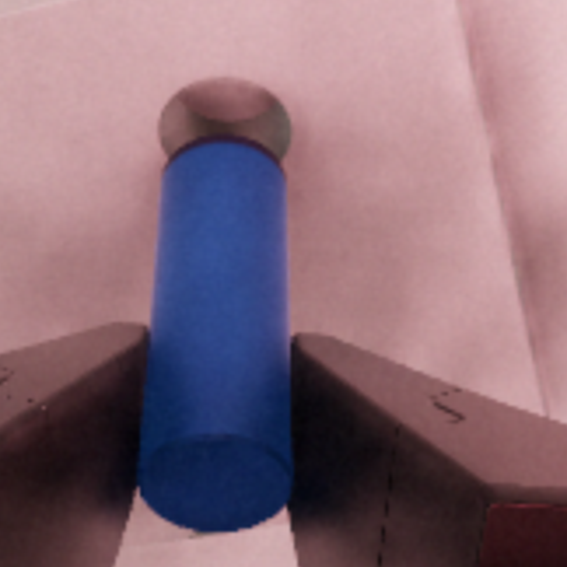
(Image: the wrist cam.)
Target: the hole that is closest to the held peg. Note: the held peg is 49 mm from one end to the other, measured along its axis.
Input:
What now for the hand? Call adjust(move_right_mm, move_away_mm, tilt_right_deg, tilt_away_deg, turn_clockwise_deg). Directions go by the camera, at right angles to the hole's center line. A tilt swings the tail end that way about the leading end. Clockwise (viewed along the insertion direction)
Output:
adjust(-0.2, -4.8, -1, 0, 0)
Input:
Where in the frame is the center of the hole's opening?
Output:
[224, 133]
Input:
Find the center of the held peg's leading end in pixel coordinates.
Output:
[223, 182]
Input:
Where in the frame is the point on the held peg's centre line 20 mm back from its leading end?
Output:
[221, 290]
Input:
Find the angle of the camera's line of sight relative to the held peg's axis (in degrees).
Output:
39
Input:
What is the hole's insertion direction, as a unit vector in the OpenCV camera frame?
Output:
[0.04, -0.69, 0.72]
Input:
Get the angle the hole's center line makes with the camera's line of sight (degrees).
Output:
38
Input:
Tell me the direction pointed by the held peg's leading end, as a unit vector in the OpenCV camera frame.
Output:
[0.02, -0.69, 0.73]
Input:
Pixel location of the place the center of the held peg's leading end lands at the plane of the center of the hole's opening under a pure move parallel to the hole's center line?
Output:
[224, 163]
